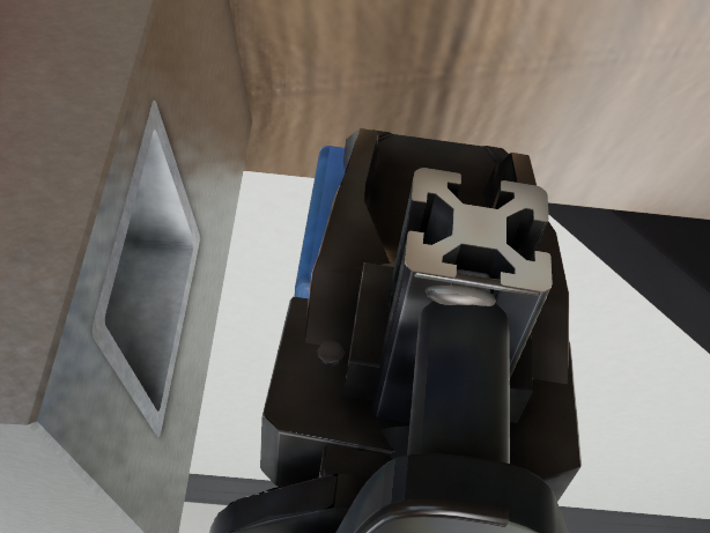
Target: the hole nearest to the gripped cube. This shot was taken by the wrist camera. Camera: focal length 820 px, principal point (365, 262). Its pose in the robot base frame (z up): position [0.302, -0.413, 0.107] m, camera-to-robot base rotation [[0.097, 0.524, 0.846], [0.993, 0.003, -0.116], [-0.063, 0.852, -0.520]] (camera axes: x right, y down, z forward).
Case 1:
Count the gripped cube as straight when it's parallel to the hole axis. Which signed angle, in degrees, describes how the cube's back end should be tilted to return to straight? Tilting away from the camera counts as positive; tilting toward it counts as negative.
-4.7°
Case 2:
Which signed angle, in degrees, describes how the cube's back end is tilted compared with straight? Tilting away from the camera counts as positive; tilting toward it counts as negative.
+4.7°
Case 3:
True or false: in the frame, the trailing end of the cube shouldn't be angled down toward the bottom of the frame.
True
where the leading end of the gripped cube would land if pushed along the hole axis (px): (156, 274)
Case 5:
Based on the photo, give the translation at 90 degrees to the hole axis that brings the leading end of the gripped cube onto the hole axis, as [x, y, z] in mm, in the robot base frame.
[0.3, 0.0, 0.1]
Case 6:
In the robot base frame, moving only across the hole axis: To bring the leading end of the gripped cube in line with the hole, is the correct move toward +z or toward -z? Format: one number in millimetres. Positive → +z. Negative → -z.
0.1
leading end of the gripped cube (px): (301, 281)
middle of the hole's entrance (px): (156, 275)
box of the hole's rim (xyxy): [103, 126, 194, 414]
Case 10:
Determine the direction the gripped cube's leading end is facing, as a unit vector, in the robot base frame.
[-0.20, -0.98, -0.03]
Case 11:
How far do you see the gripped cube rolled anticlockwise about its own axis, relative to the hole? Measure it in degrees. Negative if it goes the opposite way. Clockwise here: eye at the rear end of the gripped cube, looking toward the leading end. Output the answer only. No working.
-15.5
